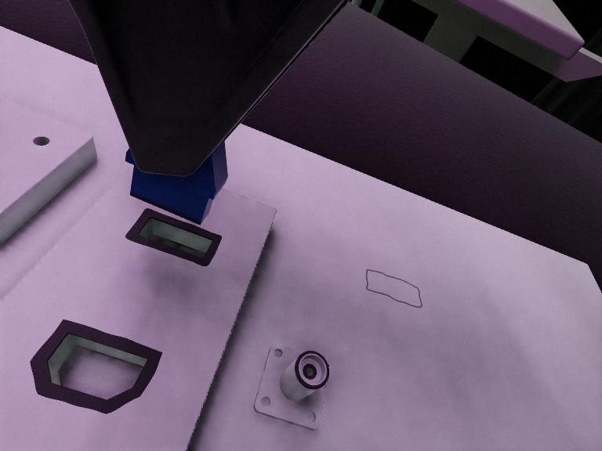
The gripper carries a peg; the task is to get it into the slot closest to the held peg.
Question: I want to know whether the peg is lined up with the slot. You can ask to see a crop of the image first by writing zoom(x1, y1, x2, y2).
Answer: zoom(100, 160, 240, 300)
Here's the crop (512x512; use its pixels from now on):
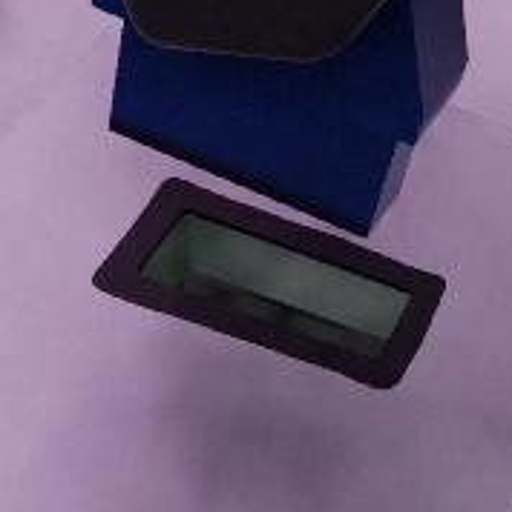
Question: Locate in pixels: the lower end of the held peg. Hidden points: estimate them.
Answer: [259, 162]
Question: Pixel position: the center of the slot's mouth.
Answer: [279, 281]
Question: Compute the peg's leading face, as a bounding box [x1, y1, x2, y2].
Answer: [107, 88, 399, 239]
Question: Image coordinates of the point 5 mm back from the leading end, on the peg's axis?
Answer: [273, 106]
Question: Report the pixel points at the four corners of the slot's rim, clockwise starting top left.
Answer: [183, 205], [415, 290], [377, 361], [132, 272]
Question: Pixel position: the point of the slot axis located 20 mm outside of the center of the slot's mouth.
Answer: [281, 110]
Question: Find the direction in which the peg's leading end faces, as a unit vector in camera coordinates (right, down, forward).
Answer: [-0.41, 0.73, 0.55]
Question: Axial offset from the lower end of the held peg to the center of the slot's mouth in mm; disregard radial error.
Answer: 13 mm
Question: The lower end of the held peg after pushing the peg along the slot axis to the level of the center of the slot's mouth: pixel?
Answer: [260, 272]
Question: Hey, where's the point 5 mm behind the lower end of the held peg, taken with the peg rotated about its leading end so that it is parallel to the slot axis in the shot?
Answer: [259, 114]
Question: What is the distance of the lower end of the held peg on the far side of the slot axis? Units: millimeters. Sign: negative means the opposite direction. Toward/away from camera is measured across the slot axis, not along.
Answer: 1
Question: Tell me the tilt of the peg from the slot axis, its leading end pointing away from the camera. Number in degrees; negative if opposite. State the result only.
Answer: -11
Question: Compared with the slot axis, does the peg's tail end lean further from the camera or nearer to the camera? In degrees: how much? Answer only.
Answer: further, 11°
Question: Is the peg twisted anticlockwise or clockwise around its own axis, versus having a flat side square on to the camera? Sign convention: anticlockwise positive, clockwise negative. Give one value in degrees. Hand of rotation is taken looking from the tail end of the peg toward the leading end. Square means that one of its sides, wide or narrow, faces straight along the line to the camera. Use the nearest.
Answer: -18
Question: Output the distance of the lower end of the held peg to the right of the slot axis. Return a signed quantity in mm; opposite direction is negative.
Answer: -1
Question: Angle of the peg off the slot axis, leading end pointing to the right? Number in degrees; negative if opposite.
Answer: -10
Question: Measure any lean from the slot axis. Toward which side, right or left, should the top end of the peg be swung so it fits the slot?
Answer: left
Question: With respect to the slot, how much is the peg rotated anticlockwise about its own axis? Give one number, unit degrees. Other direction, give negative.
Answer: 0
